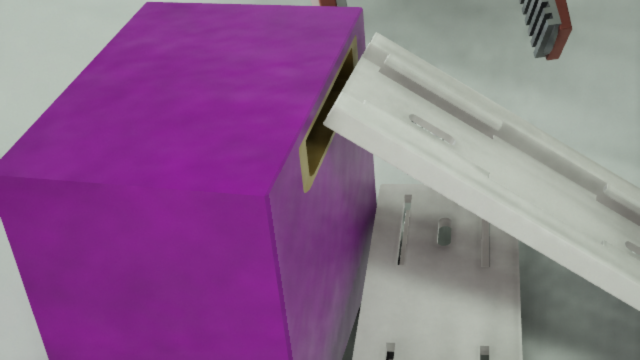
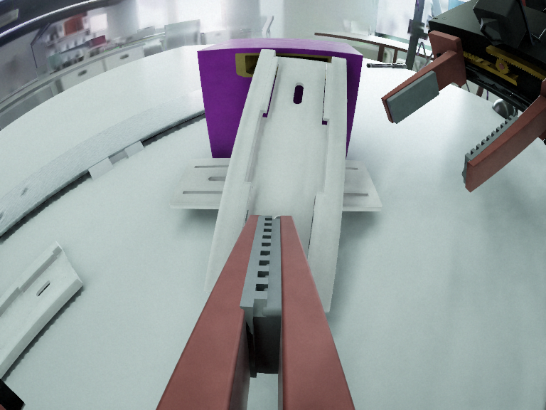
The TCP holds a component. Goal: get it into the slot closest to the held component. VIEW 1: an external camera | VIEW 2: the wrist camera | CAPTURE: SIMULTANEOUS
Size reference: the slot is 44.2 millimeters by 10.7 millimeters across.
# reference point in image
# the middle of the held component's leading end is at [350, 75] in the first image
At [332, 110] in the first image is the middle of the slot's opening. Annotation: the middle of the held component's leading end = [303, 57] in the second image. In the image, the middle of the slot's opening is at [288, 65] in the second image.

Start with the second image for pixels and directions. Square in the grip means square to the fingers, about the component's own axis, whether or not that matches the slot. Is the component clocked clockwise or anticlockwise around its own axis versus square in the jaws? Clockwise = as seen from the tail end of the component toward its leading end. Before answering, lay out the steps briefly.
Across its leading end, its midline runs from [261, 53] to [345, 63]
Square in the fingers, that would run from [261, 52] to [344, 64]
So it's rolled about 2° anticlockwise
Answer: Anticlockwise

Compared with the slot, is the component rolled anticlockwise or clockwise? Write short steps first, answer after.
Across its leading end, its midline runs from [261, 53] to [345, 63]
Matched to the slot, that would run from [261, 55] to [345, 61]
So it's rolled about 3° clockwise
Answer: Clockwise

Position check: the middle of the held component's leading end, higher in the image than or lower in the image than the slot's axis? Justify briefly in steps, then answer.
Leading end at [303, 57], slot at [288, 65]
Gap along the axis ≈ 3.1 mm
Pushed straight in, it lands at [303, 56]
Its miss has a component of 10.5 px toward the top of the picture
Scale that way ≈ 1.88 px/mm
Offset = 10.5 / 1.88 = 5.6 mm
Answer: Higher

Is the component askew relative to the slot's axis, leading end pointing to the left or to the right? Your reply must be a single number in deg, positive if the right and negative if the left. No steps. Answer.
+2

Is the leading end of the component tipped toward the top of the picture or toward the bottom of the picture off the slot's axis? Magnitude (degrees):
Up, 31°

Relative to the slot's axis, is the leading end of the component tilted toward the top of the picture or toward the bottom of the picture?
Up
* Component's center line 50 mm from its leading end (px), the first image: [531, 182]
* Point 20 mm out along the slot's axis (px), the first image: [416, 115]
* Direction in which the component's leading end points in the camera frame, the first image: [-0.86, -0.51, -0.03]
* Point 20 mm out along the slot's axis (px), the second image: [284, 74]
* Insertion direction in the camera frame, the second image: [0.14, -0.69, 0.71]
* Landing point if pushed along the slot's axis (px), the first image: [337, 74]
